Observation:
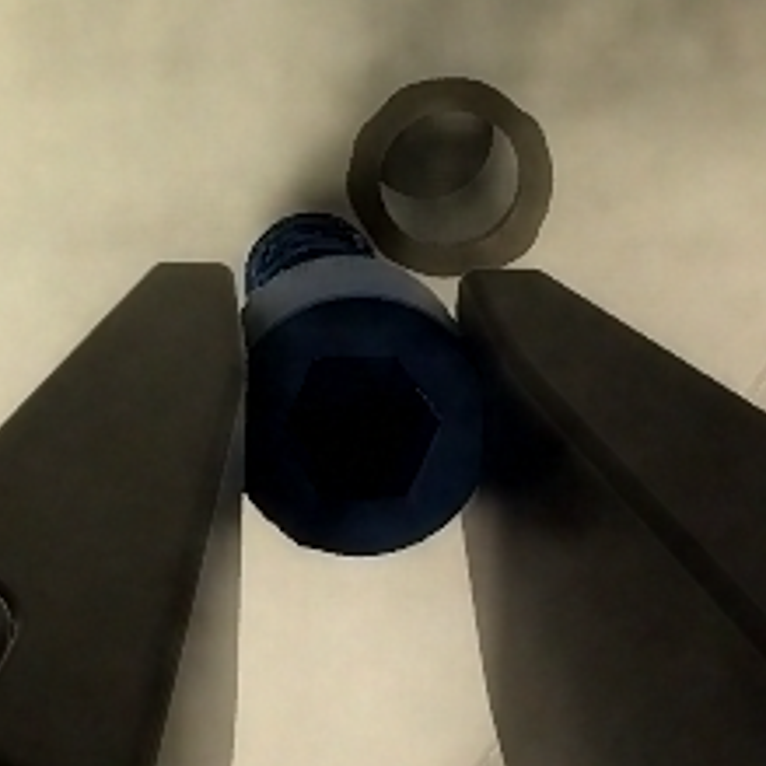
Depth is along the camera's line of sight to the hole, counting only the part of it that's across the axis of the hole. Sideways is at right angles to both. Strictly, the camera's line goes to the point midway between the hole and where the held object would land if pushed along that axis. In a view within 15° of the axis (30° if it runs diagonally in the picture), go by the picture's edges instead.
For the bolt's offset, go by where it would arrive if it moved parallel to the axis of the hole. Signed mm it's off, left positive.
10.2 mm
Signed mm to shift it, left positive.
-10.2 mm
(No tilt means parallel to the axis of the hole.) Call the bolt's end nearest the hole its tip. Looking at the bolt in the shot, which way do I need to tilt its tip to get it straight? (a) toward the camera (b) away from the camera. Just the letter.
a
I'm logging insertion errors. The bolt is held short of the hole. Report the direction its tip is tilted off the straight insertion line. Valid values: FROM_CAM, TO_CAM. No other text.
FROM_CAM
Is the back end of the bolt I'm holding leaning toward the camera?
Yes.
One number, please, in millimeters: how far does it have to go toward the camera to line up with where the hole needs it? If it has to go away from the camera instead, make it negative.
+1.8 mm
